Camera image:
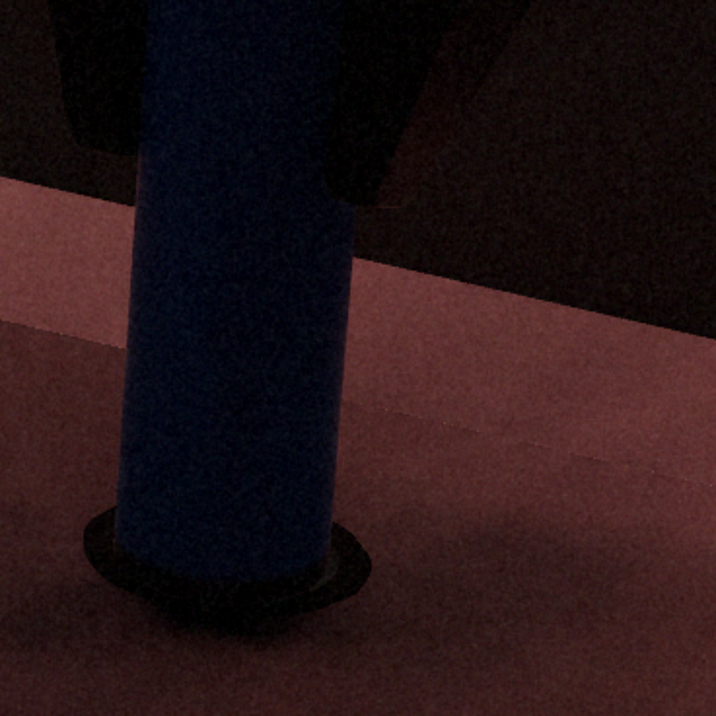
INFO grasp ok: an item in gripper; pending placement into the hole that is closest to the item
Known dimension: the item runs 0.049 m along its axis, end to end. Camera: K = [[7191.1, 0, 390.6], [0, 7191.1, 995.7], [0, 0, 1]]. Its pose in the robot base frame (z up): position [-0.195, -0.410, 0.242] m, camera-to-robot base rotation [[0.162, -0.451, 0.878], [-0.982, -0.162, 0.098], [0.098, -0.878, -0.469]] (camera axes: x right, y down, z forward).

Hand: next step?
Shift the item 7.1 mm to the far side. Then guide it straight in.
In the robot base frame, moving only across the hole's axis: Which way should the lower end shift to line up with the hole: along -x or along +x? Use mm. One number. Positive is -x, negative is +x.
-7.1
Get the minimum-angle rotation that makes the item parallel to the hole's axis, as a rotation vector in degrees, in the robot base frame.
[1, 1, 0]
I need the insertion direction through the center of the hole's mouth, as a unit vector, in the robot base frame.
[0.00, 0.00, -1.00]
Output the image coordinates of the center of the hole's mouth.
(226, 552)
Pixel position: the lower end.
(220, 561)
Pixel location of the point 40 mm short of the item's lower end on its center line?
(257, 58)
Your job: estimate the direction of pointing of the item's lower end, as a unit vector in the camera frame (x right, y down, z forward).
[-0.08, 0.87, 0.49]
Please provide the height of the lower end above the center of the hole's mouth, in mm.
2.5 mm
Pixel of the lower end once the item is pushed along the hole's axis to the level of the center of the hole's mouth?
(217, 591)
